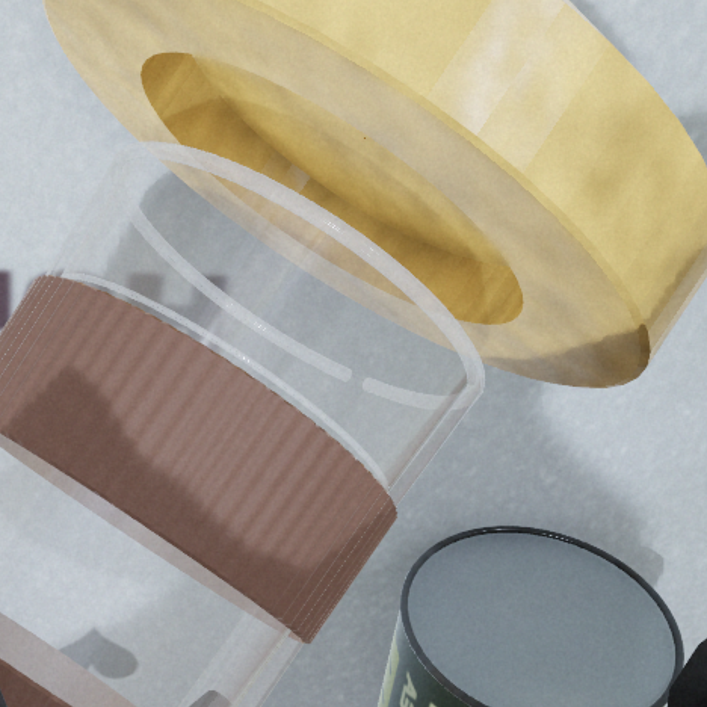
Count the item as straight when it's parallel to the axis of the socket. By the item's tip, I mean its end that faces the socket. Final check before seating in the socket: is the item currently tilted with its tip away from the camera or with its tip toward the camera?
It is tilted with its tip 5° away from the camera.

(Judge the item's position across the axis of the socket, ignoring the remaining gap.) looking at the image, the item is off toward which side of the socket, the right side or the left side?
the right side

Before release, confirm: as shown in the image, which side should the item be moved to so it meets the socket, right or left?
Left

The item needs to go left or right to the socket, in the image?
Left

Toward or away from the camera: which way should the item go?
Toward the camera
